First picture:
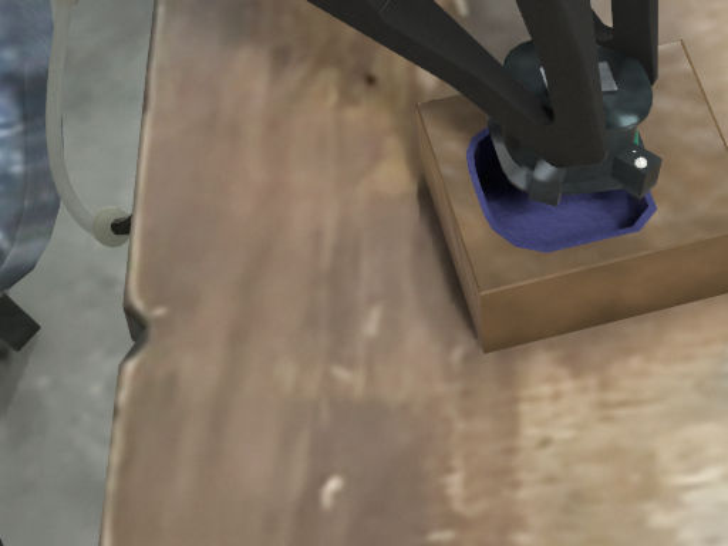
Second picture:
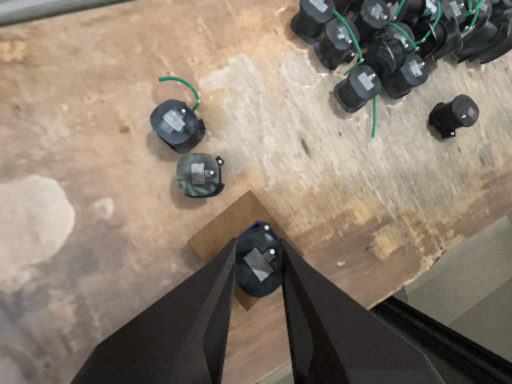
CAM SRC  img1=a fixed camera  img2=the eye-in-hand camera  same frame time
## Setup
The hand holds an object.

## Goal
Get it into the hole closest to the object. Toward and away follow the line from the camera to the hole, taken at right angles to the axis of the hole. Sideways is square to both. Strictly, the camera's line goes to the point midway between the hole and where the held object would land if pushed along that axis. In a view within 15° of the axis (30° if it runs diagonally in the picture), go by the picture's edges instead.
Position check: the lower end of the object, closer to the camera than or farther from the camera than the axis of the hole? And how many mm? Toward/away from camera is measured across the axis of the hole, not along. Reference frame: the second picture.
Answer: 2.6 mm closer
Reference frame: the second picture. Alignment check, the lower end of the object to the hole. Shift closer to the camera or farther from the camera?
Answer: farther
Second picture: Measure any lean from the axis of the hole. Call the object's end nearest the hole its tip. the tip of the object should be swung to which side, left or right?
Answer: left
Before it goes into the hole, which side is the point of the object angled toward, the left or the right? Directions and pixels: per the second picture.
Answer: It's angled toward the right.
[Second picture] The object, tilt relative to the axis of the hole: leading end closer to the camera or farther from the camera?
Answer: farther
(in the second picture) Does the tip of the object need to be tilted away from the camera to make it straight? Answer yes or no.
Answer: no
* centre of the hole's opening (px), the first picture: (557, 178)
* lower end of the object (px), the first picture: (567, 148)
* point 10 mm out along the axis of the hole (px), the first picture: (556, 152)
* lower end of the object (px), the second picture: (260, 255)
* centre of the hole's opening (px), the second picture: (257, 253)
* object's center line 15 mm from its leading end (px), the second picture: (260, 259)
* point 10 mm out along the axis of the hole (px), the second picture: (260, 257)
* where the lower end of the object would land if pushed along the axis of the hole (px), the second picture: (257, 250)
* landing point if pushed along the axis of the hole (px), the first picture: (568, 181)
